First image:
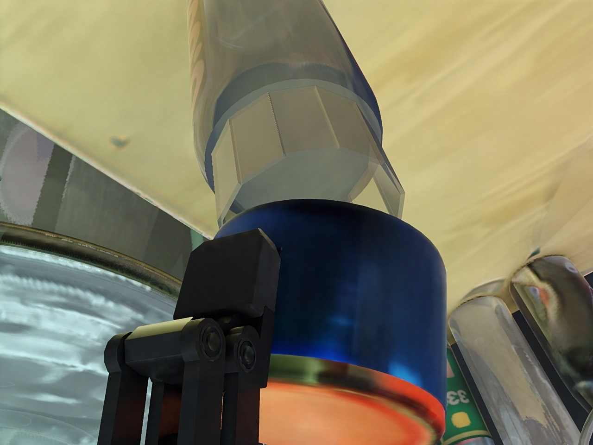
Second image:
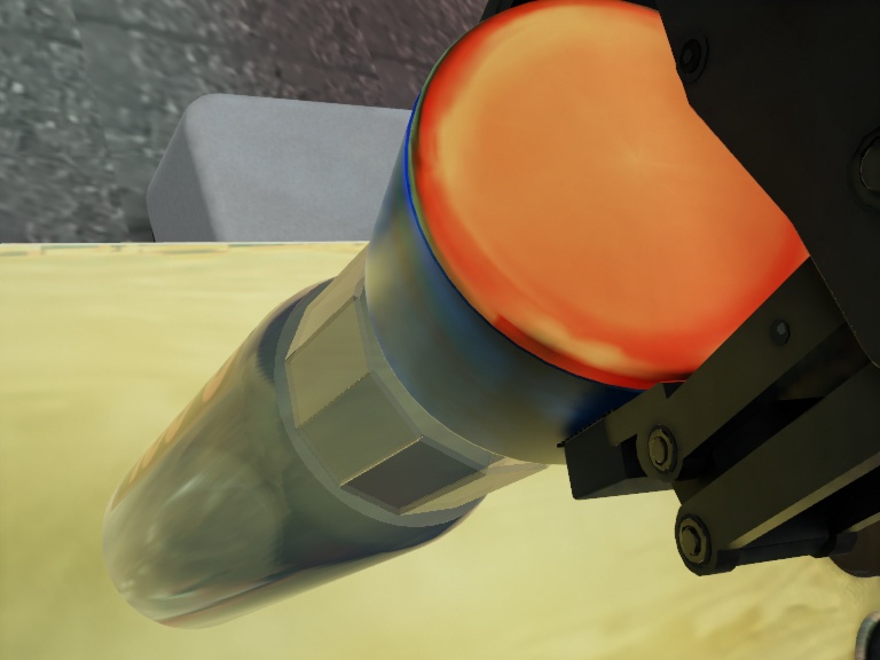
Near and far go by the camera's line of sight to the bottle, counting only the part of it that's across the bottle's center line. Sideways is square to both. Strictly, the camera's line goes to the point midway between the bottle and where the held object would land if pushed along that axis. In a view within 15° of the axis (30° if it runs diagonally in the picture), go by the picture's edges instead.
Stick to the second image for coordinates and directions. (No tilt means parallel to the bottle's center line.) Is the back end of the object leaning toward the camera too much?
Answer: Yes

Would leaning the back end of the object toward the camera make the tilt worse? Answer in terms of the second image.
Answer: Yes

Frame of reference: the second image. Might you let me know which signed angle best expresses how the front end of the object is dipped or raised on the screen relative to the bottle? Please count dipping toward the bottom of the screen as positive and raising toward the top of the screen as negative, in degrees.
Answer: +10°

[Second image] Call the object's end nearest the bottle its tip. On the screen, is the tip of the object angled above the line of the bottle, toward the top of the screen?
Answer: No
